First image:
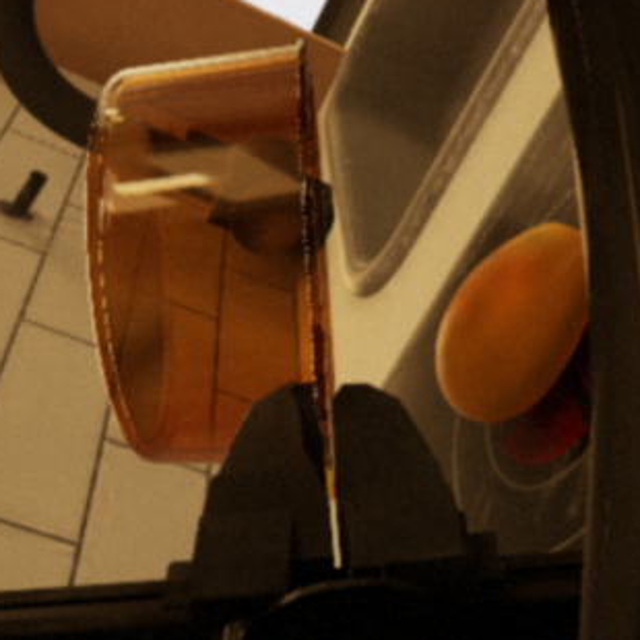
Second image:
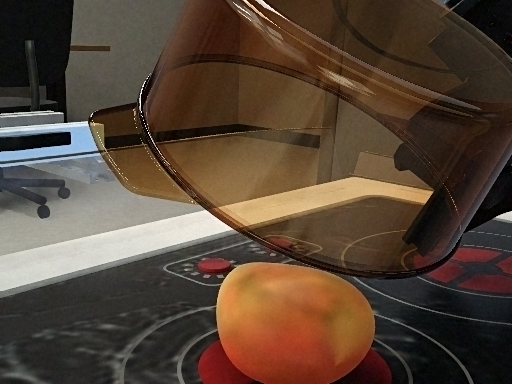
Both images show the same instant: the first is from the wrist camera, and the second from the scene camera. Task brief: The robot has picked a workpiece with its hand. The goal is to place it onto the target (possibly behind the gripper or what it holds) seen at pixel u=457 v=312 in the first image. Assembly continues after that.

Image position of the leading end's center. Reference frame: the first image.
(323, 255)
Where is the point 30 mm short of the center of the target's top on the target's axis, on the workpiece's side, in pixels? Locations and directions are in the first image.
(327, 259)
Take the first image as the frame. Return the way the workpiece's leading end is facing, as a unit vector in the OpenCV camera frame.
[1.00, -0.07, 0.00]
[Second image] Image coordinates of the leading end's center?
(305, 152)
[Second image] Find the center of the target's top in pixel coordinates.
(300, 273)
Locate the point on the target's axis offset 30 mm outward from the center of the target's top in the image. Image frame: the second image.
(306, 157)
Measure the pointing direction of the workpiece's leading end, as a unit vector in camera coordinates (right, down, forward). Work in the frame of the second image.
[-0.37, 0.75, 0.54]
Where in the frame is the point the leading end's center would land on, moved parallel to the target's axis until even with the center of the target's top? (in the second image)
(299, 272)
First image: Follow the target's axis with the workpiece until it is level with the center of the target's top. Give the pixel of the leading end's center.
(458, 311)
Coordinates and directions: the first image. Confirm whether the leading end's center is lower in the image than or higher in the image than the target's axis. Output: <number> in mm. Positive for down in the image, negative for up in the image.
0
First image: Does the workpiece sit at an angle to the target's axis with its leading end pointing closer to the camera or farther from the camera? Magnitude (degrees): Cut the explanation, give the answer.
15.0 deg closer
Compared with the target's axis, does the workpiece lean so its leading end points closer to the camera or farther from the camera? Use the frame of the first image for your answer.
Closer
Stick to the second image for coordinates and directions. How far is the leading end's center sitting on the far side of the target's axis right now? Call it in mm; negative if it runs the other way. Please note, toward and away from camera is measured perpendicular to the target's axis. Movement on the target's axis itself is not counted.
0
